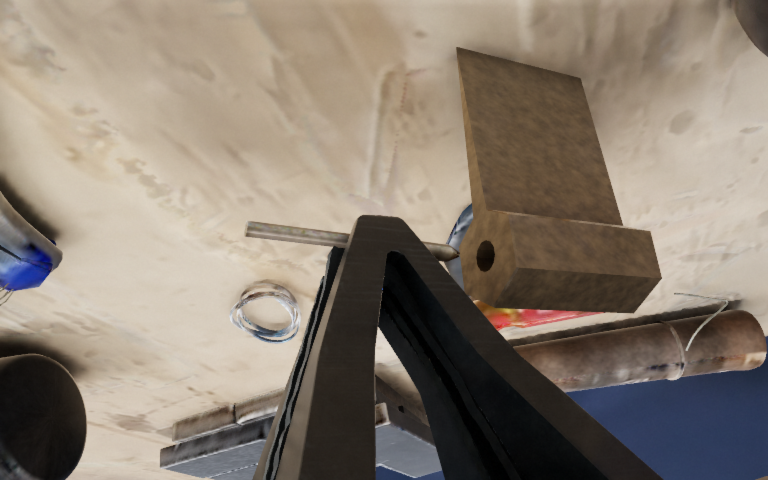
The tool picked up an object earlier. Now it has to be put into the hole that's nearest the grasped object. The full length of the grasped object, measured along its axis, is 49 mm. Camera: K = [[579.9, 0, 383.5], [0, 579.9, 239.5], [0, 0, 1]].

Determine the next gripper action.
It's lined up and straight, so guide it straight in.
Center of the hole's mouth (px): x=485, y=256
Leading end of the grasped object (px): x=458, y=254
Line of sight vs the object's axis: 59°
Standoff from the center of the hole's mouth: 7.0 mm
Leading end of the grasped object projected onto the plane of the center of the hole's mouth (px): x=484, y=256
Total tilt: 2°
